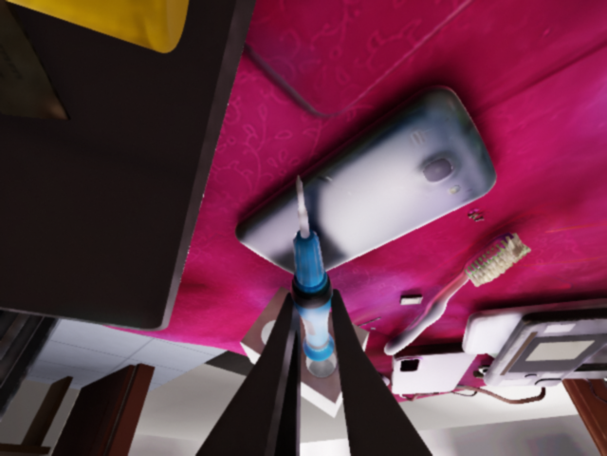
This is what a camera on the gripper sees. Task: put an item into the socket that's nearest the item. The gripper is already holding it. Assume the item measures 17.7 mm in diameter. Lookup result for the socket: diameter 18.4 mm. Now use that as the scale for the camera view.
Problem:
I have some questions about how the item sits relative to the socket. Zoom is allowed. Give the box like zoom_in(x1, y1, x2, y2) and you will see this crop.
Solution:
zoom_in(290, 280, 400, 390)
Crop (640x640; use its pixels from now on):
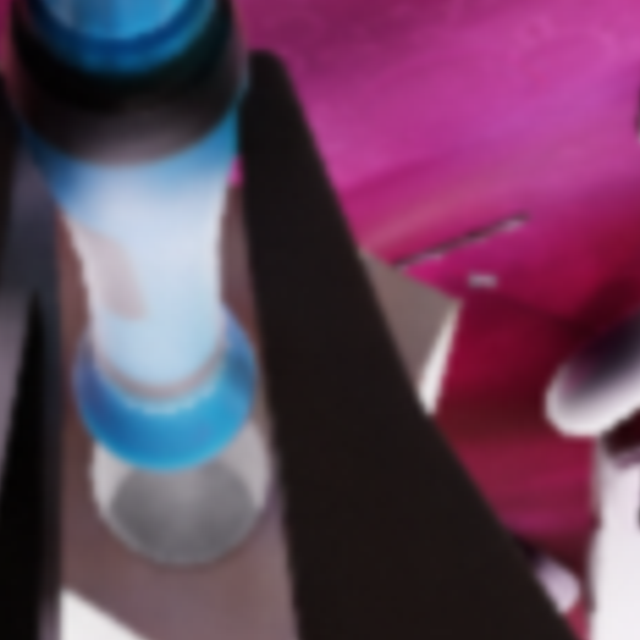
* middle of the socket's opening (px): (179, 470)
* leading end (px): (164, 378)
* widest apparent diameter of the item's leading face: 185 px
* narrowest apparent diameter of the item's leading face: 182 px
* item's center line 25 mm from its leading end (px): (152, 274)
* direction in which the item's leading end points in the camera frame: [0.08, 0.66, 0.75]
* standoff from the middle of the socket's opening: 21 mm
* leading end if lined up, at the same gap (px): (176, 399)
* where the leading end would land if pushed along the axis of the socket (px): (169, 450)
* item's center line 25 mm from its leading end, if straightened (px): (157, 271)
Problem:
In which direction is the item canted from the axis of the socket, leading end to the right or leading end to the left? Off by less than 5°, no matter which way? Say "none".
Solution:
none
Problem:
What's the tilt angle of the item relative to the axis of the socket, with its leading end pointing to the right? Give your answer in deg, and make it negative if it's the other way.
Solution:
1
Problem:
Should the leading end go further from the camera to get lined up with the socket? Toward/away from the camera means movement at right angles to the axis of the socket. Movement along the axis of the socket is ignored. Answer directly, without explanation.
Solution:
no
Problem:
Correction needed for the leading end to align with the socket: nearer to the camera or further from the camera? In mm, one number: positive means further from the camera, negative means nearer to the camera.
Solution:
-2
